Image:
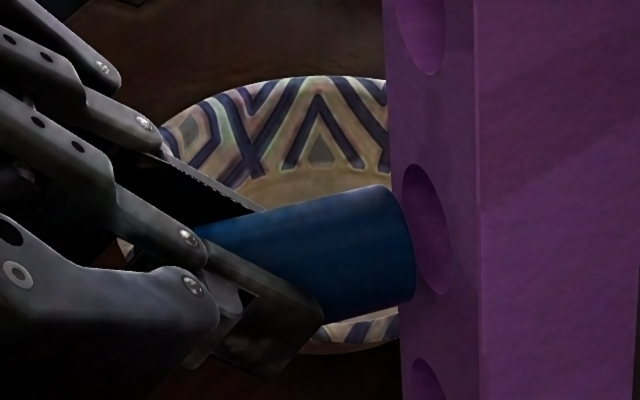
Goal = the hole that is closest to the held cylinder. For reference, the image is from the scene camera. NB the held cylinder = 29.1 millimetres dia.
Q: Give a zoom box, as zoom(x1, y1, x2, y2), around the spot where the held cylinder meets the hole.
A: zoom(230, 70, 540, 380)
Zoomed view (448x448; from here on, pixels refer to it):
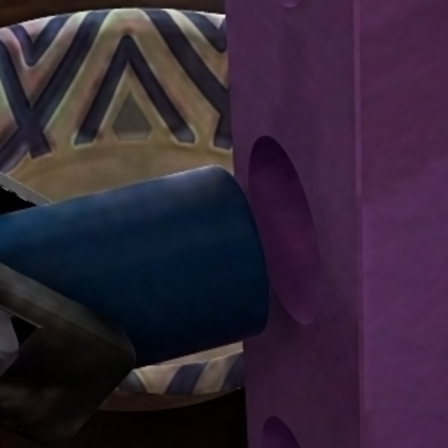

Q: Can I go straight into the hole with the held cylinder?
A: Not yet. Shift the held cylinder 1.5 mm up in the image and 4.5 mm towards the camera. Then slide it straight in.

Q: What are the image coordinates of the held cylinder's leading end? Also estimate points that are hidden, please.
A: [239, 250]

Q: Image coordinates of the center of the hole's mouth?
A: [283, 230]

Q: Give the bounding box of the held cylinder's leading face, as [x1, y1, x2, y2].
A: [207, 163, 272, 336]

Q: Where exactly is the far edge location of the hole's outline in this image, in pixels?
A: [256, 236]

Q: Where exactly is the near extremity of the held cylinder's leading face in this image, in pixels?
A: [264, 244]

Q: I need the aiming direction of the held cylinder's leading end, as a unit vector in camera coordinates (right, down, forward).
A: [0.95, -0.22, 0.23]

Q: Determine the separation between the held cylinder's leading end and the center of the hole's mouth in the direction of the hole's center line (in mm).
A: 6.8 mm

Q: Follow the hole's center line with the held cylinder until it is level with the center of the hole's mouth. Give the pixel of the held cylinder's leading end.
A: [277, 241]

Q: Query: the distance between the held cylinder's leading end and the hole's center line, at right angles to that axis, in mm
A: 4.7 mm
